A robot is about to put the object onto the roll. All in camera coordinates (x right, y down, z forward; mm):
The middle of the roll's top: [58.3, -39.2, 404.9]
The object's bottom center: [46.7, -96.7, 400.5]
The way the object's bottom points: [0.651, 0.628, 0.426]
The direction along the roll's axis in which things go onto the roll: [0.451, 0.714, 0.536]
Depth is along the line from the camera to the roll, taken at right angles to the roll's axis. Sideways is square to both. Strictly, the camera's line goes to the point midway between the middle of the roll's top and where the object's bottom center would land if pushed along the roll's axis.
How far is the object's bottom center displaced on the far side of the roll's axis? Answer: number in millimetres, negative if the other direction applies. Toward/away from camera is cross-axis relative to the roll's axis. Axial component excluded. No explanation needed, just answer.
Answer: 30
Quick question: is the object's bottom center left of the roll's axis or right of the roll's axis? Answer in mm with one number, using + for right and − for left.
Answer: 15
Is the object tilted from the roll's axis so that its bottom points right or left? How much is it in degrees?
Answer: right, 14 degrees
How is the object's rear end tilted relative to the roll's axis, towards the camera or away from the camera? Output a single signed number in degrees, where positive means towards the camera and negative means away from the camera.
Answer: -4
